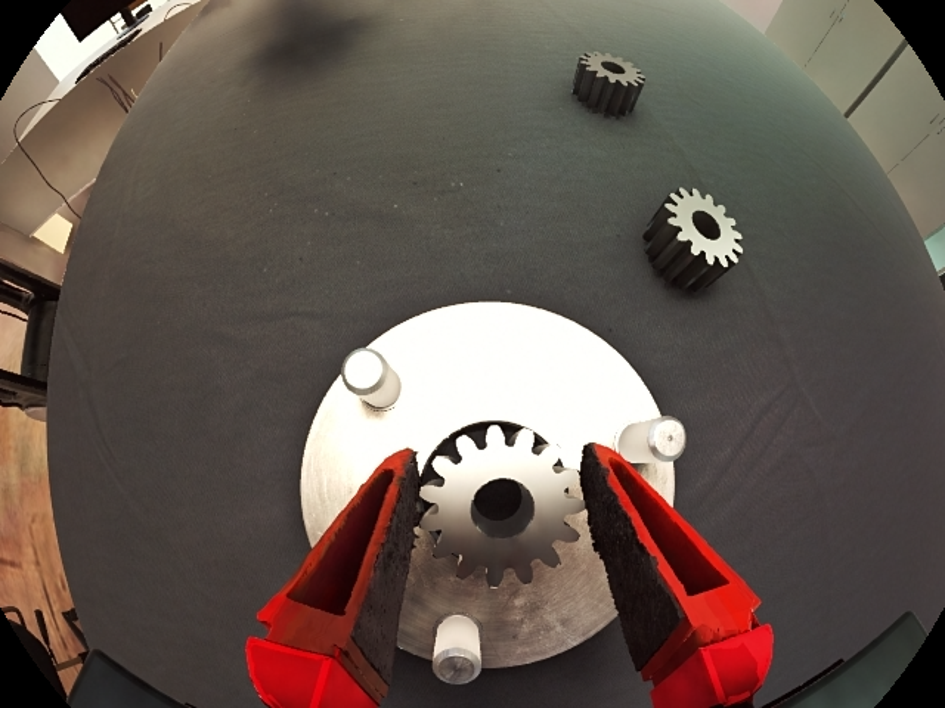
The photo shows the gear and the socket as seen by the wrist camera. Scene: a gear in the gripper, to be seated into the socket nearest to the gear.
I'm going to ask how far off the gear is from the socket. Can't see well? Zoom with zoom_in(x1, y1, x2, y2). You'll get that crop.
zoom_in(340, 350, 600, 610)
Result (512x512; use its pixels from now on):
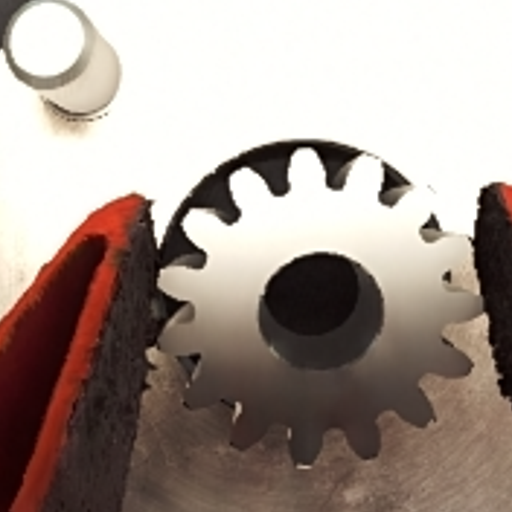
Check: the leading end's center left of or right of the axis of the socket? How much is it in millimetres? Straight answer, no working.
0 mm
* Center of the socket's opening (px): (305, 283)
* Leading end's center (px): (311, 289)
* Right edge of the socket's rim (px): (449, 277)
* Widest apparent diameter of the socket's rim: 294 px
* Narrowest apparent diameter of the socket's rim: 279 px
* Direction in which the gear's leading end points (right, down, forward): [0.02, 0.27, 0.96]
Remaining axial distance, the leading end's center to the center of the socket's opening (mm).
Can't tell exactly when looking along the axis: probably 0 to 13 mm. A side view would help.
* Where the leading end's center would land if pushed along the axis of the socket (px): (306, 284)
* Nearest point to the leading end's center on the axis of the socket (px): (309, 288)
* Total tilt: 2°
